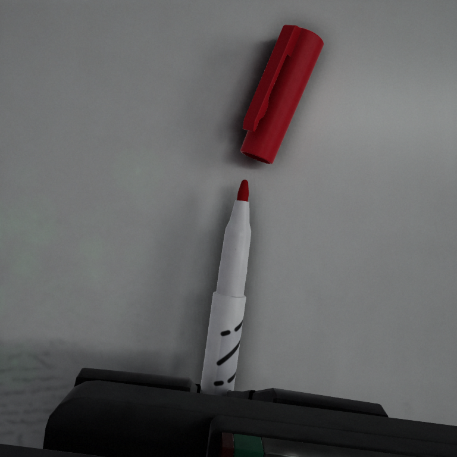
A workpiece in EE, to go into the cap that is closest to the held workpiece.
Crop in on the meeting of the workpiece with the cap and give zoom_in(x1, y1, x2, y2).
zoom_in(160, 120, 340, 300)
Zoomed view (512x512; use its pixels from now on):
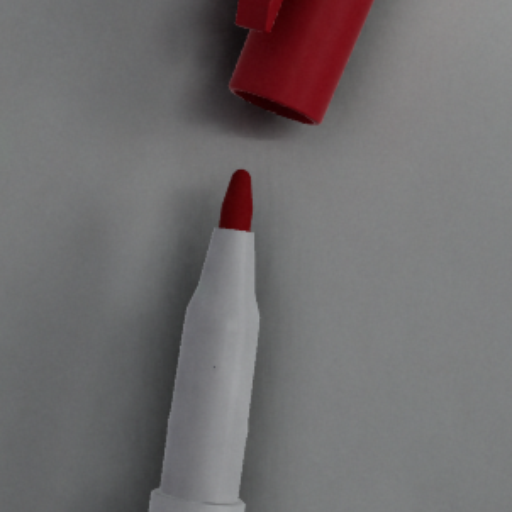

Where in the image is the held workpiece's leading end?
[242, 168]

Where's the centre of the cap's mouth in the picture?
[273, 107]

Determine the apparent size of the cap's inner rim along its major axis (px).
86 px

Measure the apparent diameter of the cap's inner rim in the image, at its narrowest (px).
10 px

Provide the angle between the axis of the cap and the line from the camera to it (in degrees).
83 degrees

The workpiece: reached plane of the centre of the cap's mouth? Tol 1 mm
No

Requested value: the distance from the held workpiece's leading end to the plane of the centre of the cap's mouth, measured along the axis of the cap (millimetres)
7.7 mm

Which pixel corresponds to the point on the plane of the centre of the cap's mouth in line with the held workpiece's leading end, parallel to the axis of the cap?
[269, 101]

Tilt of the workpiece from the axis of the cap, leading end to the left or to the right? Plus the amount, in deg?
Left, 14 degrees

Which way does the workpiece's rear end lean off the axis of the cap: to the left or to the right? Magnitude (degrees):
Right, 14 degrees
